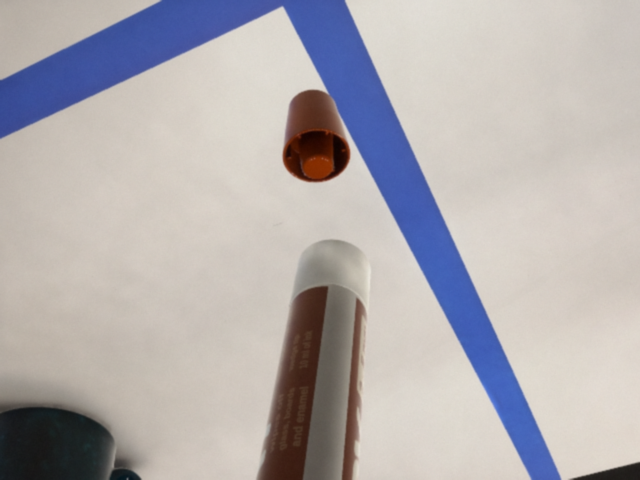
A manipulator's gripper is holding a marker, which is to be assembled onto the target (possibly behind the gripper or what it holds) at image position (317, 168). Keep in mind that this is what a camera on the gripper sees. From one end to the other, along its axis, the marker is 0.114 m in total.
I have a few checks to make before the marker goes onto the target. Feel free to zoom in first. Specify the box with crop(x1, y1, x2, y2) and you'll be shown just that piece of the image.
crop(180, 120, 500, 440)
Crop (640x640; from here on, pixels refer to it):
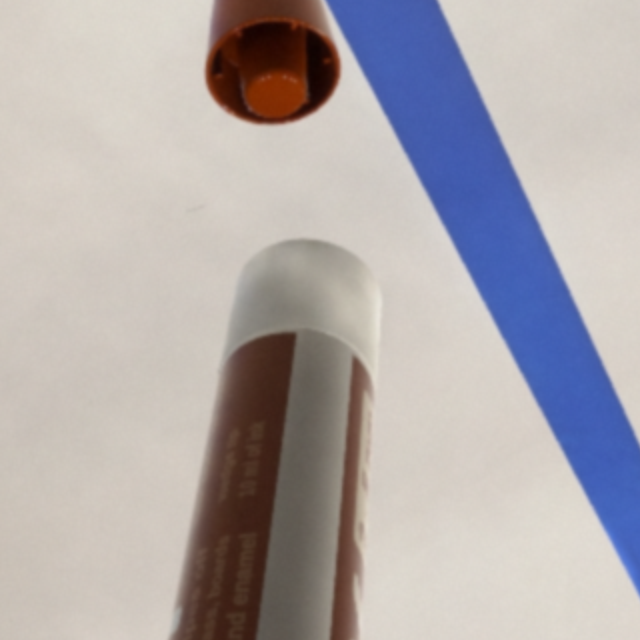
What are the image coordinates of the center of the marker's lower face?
(307, 296)
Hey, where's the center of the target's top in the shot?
(275, 96)
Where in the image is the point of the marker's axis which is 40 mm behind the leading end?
(275, 549)
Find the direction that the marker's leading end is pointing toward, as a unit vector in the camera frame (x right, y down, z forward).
[0.09, -0.58, 0.81]
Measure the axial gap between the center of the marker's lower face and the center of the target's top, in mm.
35.6 mm
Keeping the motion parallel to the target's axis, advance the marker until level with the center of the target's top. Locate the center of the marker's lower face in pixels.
(289, 109)
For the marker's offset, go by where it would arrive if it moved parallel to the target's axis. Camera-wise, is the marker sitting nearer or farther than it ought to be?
farther
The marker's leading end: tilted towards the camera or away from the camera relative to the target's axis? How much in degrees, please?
Away, 9 deg
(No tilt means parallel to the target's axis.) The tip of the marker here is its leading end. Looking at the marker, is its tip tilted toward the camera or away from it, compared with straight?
away
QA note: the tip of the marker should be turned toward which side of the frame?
Left
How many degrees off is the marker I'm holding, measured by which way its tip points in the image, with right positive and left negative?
8°
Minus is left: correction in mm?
-1.8 mm
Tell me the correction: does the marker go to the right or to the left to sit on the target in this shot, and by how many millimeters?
To the left, 1.8 millimeters
